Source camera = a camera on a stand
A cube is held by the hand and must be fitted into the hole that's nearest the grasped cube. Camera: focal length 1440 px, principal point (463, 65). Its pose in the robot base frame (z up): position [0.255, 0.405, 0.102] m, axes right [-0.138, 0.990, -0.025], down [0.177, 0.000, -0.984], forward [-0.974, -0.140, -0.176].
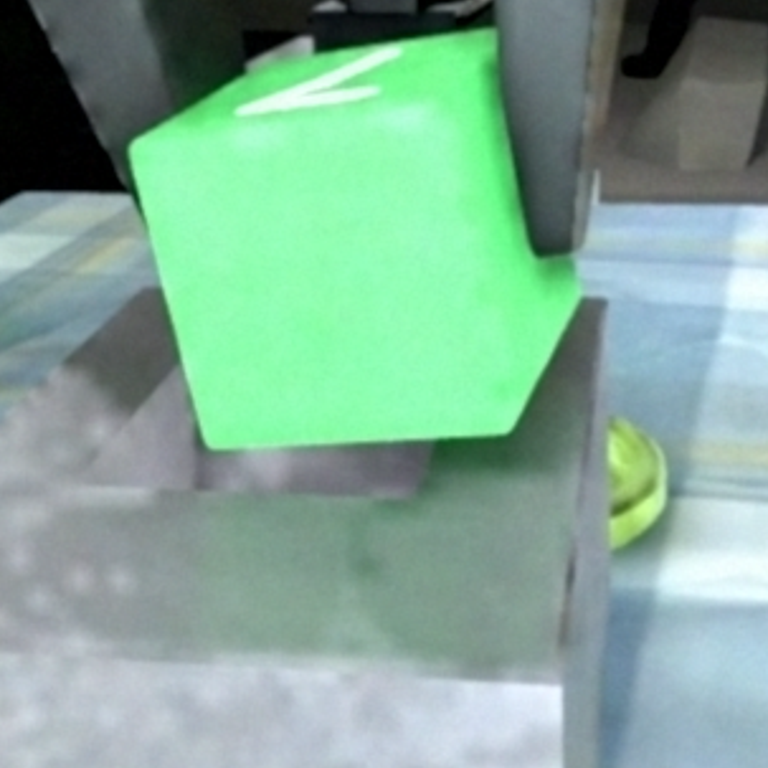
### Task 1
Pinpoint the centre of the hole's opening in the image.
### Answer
(286, 418)
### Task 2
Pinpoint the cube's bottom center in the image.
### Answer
(406, 371)
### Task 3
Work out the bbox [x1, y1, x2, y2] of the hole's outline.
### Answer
[72, 355, 463, 499]
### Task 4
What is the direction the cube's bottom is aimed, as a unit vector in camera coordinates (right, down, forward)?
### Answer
[0.20, 0.96, 0.19]
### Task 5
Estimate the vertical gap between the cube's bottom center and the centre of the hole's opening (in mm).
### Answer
5.7 mm
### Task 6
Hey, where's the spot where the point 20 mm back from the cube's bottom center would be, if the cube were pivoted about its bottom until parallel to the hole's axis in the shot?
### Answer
(399, 173)
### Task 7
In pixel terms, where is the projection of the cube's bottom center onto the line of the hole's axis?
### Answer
(283, 365)
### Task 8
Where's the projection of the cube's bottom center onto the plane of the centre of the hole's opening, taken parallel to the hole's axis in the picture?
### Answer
(408, 425)
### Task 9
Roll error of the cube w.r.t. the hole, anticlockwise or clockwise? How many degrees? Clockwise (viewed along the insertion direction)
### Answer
Clockwise, 9.1°
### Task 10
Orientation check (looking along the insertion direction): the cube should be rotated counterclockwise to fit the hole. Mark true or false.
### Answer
True
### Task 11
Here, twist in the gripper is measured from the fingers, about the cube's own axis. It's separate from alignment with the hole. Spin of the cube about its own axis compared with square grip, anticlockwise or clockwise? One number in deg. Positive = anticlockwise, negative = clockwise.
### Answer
-7.9
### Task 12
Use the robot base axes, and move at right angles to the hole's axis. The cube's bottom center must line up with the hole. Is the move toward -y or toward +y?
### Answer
-y
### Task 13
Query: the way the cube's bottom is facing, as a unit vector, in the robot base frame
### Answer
[-0.05, 0.17, -0.98]
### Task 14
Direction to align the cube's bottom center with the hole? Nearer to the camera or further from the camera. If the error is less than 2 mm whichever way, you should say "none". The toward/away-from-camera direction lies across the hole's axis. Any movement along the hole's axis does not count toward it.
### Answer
Further
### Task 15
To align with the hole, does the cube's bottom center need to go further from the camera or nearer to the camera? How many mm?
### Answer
Further, 3.4 mm
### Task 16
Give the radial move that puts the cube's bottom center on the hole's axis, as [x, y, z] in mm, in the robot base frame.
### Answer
[-0.5, -12.6, 0.0]
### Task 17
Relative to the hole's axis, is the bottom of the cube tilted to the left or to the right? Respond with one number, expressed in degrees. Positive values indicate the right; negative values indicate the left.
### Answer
10.4
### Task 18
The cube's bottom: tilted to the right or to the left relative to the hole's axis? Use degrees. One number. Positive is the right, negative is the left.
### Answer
10.4
